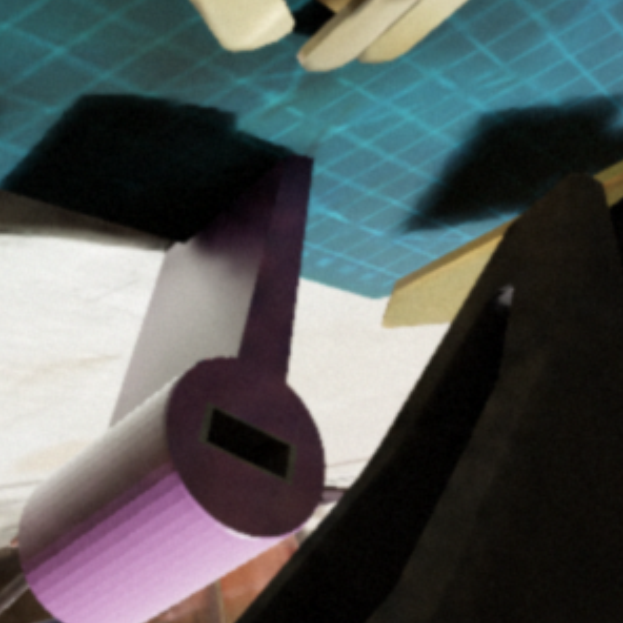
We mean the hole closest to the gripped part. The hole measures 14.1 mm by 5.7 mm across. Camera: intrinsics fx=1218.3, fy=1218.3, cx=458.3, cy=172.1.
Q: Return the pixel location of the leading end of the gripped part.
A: (384, 322)

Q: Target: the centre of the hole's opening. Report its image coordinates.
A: (249, 443)

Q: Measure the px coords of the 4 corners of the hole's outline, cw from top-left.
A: (213, 407), (290, 446), (285, 479), (206, 441)

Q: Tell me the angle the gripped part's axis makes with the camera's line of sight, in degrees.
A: 40.6°

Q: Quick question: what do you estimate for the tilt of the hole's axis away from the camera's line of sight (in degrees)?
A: 43.0°

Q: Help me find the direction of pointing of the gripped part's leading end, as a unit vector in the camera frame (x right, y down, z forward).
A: [-0.63, 0.37, 0.68]

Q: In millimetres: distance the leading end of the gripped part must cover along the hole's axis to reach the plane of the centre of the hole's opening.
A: 30.8 mm

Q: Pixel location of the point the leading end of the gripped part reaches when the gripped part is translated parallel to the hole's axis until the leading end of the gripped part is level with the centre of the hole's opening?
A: (252, 414)

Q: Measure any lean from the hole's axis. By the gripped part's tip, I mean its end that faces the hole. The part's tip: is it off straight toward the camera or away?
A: Away, by 10.8°.

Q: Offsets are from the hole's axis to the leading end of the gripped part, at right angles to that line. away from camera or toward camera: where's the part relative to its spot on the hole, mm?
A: away from camera, 3.8 mm
